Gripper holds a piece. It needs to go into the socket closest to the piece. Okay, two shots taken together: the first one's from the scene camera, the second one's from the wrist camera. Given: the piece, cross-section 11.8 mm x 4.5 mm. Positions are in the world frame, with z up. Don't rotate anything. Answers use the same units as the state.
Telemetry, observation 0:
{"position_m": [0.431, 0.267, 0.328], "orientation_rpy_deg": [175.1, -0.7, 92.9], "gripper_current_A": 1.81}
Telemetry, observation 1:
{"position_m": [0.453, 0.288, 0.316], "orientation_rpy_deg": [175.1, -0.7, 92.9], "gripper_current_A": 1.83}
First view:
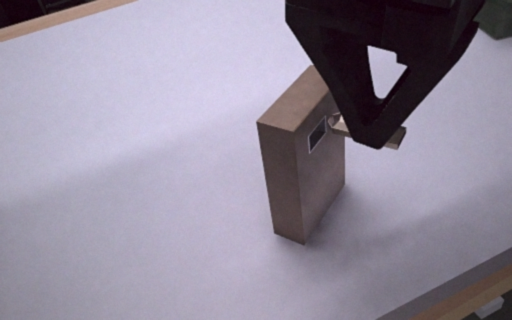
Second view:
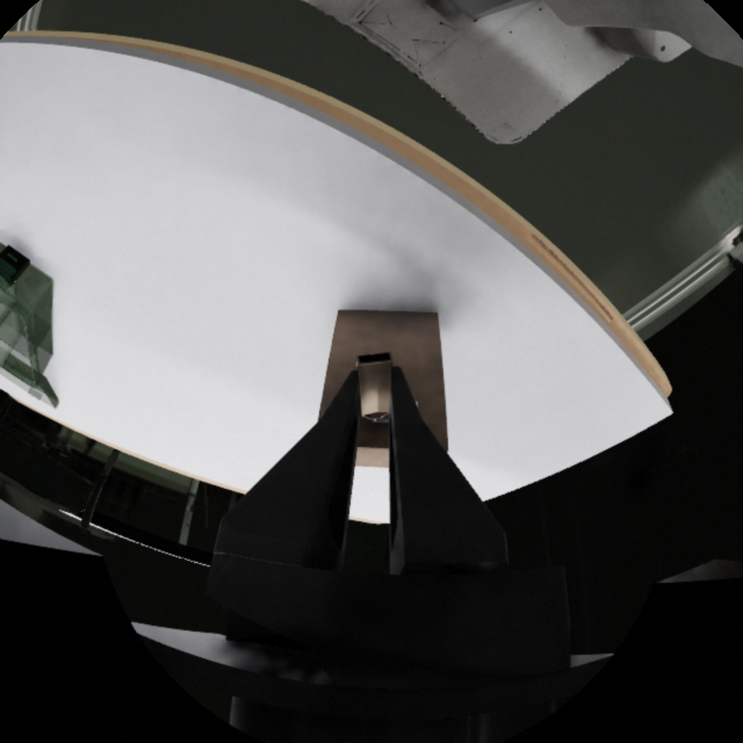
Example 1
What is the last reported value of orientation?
[175.1, -0.7, 92.9]
